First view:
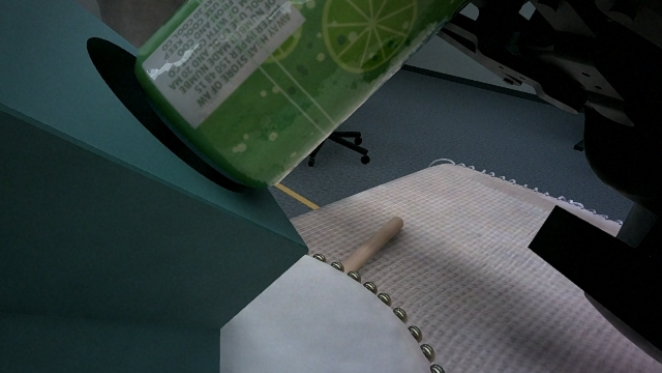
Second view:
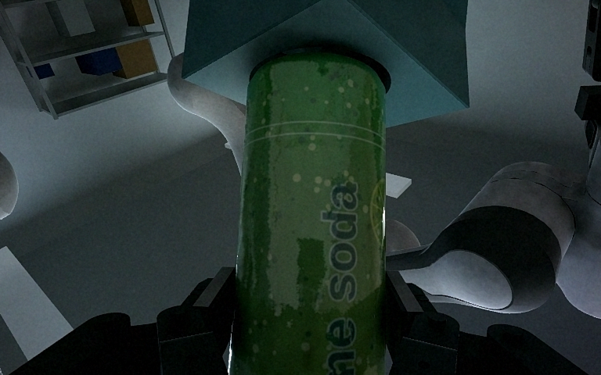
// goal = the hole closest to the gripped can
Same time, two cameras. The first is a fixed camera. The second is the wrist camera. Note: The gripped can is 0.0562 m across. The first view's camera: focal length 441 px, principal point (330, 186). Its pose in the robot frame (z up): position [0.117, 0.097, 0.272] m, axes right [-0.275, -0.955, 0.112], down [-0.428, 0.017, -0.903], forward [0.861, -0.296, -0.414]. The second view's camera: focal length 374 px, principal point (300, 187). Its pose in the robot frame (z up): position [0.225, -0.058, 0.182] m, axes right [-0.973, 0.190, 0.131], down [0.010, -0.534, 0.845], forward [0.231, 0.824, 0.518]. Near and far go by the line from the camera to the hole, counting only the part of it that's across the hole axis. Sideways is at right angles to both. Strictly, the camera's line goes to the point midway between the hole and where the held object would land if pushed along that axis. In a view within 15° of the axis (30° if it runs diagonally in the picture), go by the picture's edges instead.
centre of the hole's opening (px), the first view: (178, 117)
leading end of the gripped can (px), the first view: (199, 132)
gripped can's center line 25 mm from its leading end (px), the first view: (257, 75)
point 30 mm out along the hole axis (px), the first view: (250, 49)
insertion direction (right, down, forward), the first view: [-0.74, 0.66, 0.09]
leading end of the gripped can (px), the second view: (316, 80)
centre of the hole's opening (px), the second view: (319, 86)
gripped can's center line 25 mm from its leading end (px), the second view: (314, 138)
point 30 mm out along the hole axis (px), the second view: (317, 152)
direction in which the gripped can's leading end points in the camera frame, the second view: [0.04, -0.98, 0.18]
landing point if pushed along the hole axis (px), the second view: (316, 78)
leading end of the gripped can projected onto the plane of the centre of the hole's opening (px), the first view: (197, 134)

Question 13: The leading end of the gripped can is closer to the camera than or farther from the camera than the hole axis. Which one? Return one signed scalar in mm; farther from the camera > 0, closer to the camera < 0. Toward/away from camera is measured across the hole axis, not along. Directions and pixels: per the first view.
1.5

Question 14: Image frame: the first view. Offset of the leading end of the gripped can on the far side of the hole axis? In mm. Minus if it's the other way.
1.5

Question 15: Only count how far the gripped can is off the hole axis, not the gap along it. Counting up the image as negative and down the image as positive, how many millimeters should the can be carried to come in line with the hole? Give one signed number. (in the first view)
-7.5 mm

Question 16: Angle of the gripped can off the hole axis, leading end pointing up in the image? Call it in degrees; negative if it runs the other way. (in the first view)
-1.2
